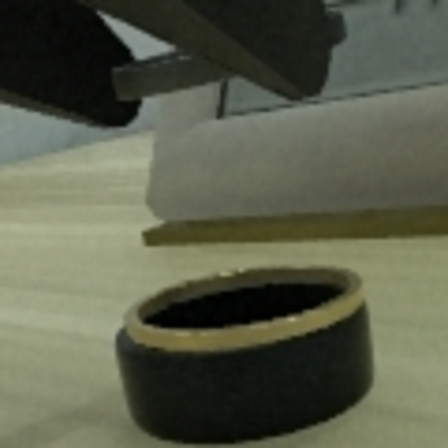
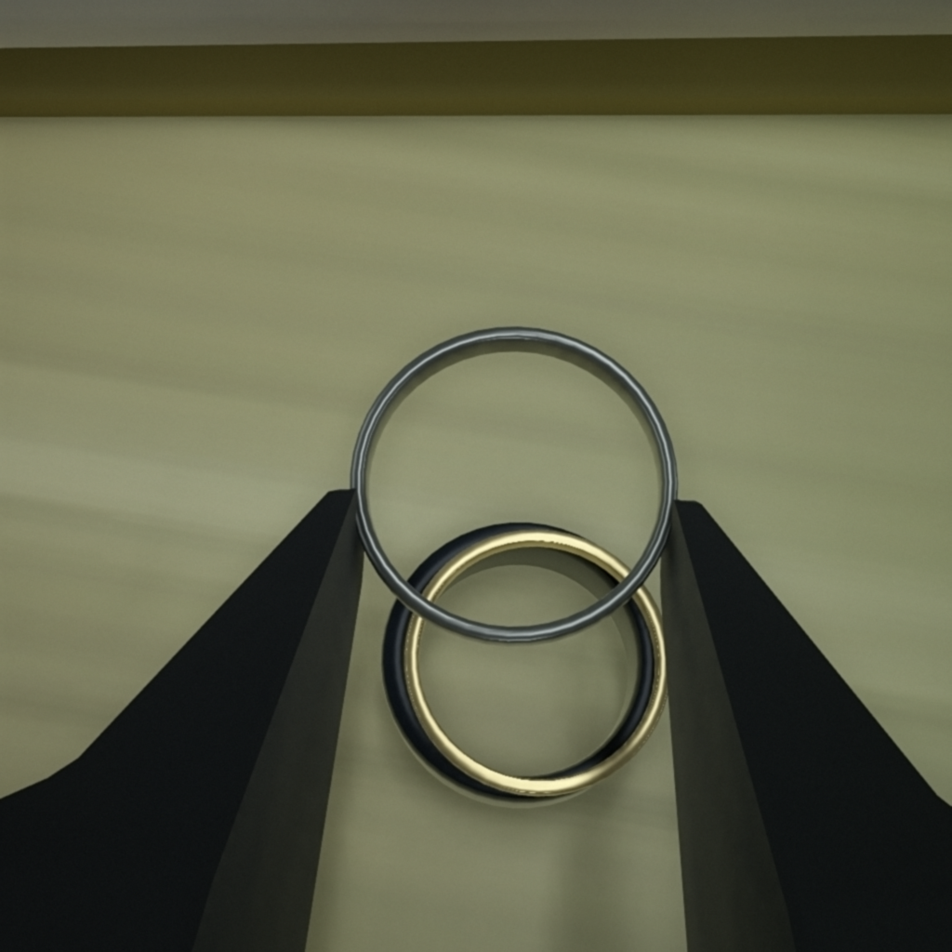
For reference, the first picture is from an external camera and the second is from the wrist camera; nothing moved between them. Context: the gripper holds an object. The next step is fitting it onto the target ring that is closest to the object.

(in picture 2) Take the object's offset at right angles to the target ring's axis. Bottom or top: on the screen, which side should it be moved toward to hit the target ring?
bottom
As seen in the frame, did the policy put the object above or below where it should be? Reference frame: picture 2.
Above
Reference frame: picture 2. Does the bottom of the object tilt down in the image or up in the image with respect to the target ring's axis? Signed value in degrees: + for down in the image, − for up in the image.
-6
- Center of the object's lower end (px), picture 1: (231, 68)
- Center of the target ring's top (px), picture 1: (242, 293)
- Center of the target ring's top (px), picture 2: (538, 654)
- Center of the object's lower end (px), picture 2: (512, 487)
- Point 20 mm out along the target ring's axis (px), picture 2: (554, 589)
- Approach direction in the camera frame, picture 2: [0.00, 0.36, 0.93]
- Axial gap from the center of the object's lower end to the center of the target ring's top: 19 mm
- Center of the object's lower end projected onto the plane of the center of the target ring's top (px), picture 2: (506, 566)
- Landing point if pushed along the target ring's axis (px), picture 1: (263, 271)
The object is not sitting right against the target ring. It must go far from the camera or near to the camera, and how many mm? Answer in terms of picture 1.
Near to the camera, by 7 mm.
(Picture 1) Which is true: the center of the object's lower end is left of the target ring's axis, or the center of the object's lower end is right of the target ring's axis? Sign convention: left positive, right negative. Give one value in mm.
-2
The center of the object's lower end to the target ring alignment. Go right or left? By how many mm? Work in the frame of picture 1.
Left, 2 mm
